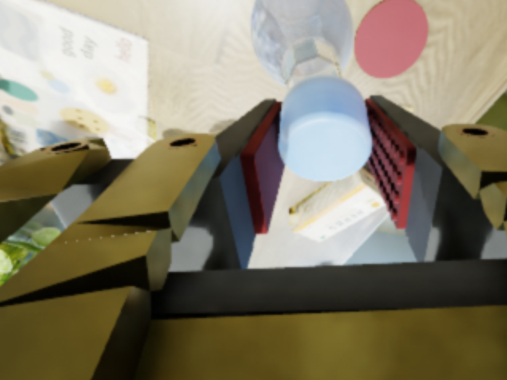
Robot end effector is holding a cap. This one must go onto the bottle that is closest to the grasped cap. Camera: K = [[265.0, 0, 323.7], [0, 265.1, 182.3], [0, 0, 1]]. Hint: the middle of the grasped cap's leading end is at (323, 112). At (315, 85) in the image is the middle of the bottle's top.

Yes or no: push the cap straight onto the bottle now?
No. Swing the cap's tail end 7° to the right and 3° toward the viewer, pivoting on its leading end. Then push it straight on.

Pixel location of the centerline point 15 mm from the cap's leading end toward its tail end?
(325, 138)

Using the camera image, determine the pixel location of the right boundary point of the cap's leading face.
(365, 104)

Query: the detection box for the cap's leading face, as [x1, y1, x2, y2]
[281, 72, 365, 143]

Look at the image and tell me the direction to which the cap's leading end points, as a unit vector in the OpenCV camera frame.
[-0.04, -0.77, 0.63]

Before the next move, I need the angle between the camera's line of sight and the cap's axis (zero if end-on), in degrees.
36

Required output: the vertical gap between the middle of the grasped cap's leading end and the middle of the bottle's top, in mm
22.6

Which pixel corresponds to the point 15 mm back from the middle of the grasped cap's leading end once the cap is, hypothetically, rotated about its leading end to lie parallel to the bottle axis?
(329, 135)

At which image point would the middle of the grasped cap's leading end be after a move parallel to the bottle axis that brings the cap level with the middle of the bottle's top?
(316, 85)
